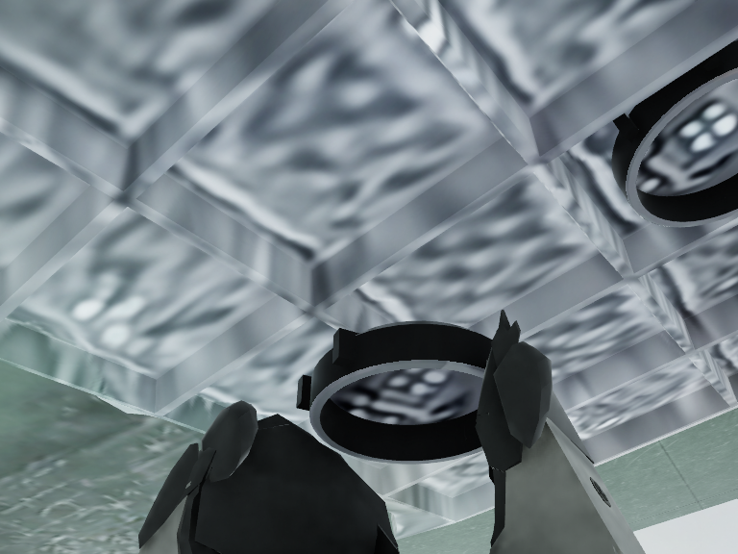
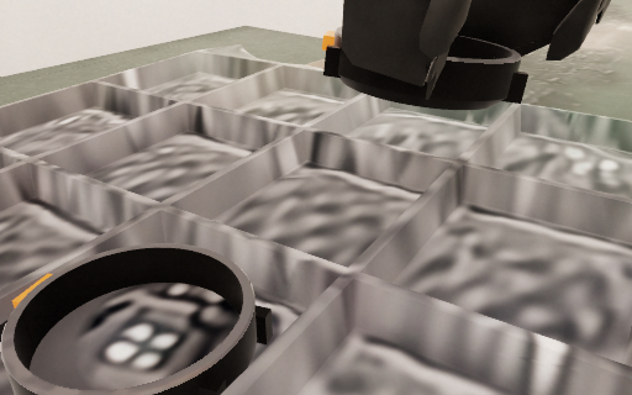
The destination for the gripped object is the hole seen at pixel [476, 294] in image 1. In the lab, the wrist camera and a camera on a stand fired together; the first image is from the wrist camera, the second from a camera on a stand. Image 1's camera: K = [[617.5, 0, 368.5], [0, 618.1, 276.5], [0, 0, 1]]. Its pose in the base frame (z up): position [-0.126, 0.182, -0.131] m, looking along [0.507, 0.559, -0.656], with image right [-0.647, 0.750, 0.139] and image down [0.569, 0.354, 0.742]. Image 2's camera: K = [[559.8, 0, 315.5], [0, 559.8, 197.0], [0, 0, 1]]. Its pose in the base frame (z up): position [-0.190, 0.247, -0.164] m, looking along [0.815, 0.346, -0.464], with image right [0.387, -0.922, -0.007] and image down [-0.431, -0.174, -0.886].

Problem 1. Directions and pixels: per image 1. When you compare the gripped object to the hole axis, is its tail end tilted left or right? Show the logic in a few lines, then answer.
Leading end at [413, 373]
10 mm back along its center line: [415, 412]
If it were straight, that would be at [421, 411]
The difference has a component of 5.8 px left
At about 4.49 px/mm, that's 5.8 / 4.49 = 1.3 mm
Its tail end leans asin(1.3 / 10) = 7° that way, so its leading end points right
Answer: Left

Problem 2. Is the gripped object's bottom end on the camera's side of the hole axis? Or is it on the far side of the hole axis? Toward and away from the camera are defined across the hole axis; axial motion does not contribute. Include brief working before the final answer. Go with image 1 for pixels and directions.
Image 1: leading end at [413, 373], hole at [476, 294]
Image 2: leading end at [417, 87], hole at [321, 182]
Let g be the gap along the axis, d the offset away from image 1's camera, and s the offset to the right in image 1
s ≈ -20.7 mm
In image 1 it looks 12.9 mm out along the axis: 0.8 g + 0.6 d + 0.04 s = 12.9
In image 2 it looks 25.5 mm across the axis (right is positive): -0.54 d - 0.84 s = 25.5
Solving: g = 28.4 mm, d = -15.0 mm
Answer: Camera's side
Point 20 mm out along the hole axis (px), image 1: [496, 353]
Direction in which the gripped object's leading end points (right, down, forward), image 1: [-0.01, -0.76, 0.65]
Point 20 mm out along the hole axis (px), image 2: [320, 116]
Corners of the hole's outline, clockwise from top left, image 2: [168, 205], [304, 130], [453, 163], [348, 268]
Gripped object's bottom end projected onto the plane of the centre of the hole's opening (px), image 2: [410, 184]
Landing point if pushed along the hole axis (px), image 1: [393, 281]
